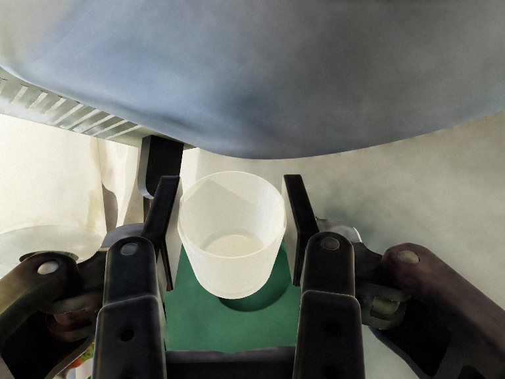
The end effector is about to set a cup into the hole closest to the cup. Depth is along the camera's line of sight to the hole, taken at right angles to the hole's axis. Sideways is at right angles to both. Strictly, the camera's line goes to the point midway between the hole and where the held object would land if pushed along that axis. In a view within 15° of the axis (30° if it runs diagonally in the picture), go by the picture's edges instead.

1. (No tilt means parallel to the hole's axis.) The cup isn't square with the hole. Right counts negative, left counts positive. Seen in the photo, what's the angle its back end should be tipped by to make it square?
14°

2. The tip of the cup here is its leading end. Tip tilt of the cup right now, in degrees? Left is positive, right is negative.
+14°

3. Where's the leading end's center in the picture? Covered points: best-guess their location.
(233, 263)

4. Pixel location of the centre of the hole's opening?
(250, 268)

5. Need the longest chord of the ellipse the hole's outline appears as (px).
87 px

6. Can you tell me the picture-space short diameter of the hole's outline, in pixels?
77 px

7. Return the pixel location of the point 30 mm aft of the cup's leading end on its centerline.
(232, 224)

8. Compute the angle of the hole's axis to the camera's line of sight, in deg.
28°

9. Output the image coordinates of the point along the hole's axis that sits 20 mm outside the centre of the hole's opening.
(239, 247)

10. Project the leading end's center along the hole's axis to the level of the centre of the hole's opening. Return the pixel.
(237, 270)

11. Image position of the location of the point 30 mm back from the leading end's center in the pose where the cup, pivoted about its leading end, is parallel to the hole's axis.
(211, 228)

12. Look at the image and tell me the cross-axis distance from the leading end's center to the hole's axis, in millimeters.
6 mm

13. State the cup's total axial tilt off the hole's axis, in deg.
15°
